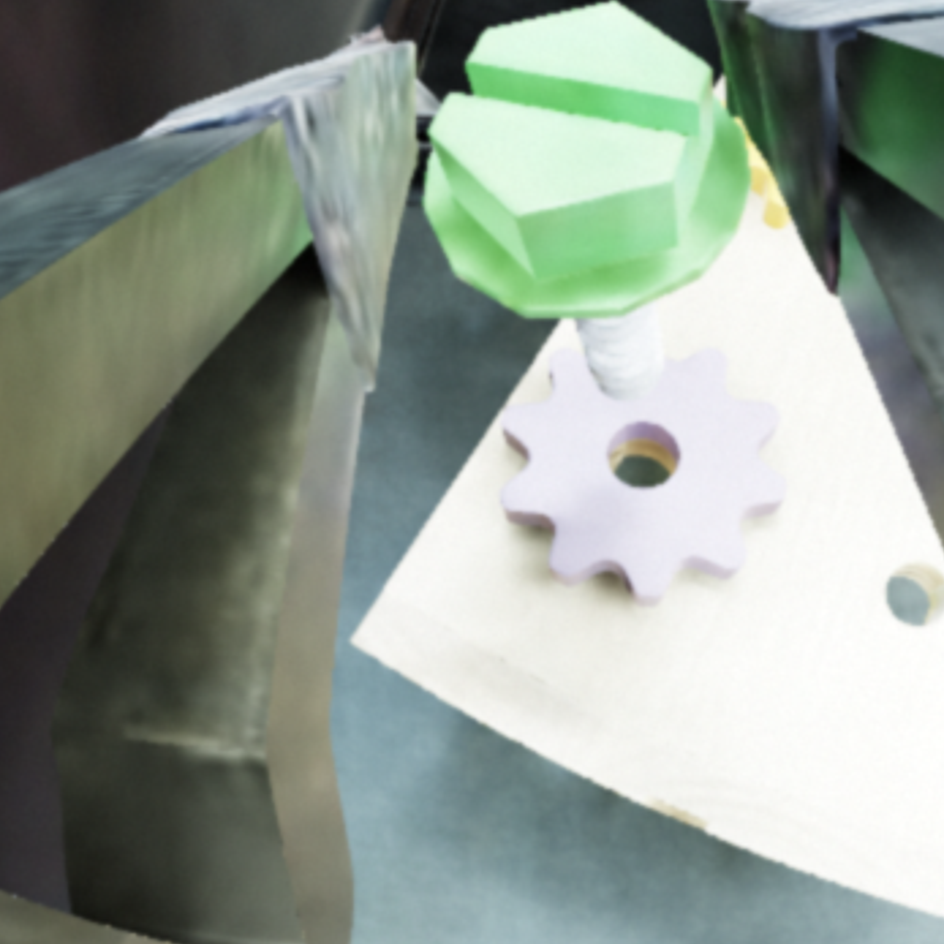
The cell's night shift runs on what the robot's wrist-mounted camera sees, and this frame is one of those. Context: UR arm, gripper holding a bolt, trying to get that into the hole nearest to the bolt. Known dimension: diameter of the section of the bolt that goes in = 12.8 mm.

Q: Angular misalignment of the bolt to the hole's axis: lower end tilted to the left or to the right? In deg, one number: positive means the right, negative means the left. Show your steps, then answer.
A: Lower end at (627, 368)
50 mm back along its center line: (582, 164)
If it were straight, that would be at (643, 144)
The difference has a component of 57.7 px to the left
At about 9.84 px/mm, that's 57.7 / 9.84 = 5.9 mm
Its upper end leans asin(5.9 / 50) = 7° that way, so its lower end points to the right
=> 7
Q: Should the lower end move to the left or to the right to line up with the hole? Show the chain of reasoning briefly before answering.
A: Lower end at (627, 368), hole at (643, 454)
Gap along the axis ≈ 35.3 mm
Pushed straight in, it lands at (621, 455)
Its miss has a component of 22.1 px to the left
Scale that way ≈ 5.49 px/mm
Offset = 22.1 / 5.49 = 4.0 mm
=> Right
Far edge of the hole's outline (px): (646, 421)
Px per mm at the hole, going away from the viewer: 5.0
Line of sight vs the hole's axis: 22°
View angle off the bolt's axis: 25°
